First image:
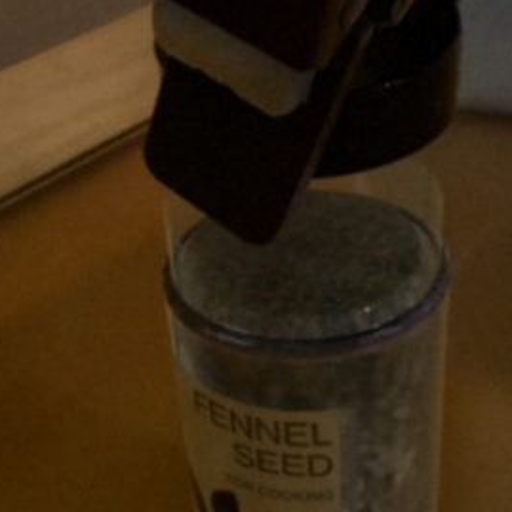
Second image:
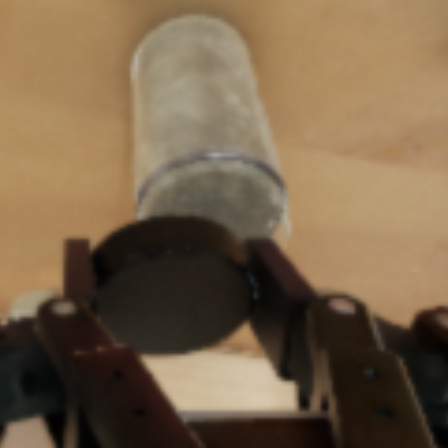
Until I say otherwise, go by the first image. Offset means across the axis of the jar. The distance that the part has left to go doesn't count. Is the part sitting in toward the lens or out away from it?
out
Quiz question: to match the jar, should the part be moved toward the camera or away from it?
Toward it
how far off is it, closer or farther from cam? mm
farther, 14 mm
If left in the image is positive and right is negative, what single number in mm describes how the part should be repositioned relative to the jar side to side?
+2 mm
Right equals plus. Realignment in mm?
-2 mm
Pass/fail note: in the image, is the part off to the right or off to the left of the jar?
Off to the right
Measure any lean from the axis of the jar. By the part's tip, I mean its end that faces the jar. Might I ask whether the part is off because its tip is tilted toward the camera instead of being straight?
No
